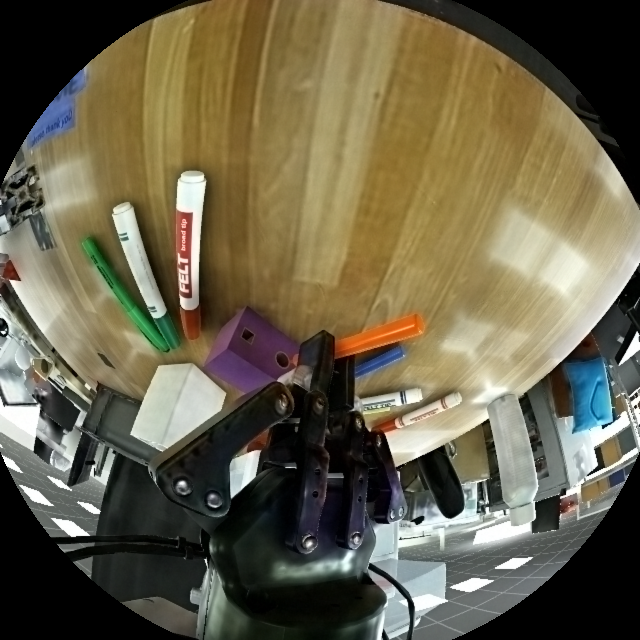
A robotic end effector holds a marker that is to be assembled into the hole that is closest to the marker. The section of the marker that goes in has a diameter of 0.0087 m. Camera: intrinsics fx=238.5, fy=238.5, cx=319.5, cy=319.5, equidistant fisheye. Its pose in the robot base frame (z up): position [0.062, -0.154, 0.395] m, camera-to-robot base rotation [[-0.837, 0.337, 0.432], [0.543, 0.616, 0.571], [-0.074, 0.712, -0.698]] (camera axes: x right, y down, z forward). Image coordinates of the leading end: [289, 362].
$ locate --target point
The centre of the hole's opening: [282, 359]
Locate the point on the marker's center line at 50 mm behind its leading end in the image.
[341, 347]
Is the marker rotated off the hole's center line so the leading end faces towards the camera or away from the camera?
Away
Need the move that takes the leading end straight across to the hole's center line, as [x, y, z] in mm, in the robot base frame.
[0.7, -4.2, -1.1]
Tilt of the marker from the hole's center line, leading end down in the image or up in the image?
Up
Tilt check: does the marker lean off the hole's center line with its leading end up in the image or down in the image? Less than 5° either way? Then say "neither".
Up
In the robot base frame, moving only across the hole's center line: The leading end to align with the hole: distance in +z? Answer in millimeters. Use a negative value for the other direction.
-1.1
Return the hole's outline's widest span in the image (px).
16 px
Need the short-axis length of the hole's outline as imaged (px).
11 px
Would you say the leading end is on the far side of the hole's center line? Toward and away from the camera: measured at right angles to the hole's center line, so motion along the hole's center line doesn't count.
Yes
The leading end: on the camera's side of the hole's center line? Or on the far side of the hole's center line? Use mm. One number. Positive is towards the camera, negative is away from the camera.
-2.0
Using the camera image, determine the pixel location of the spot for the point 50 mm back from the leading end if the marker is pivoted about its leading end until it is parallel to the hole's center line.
[346, 333]
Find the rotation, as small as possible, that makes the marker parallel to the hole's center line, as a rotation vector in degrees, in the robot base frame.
[2, -13, -4]
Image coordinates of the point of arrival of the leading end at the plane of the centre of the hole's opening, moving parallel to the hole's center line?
[286, 364]
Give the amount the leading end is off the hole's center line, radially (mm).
4.4 mm
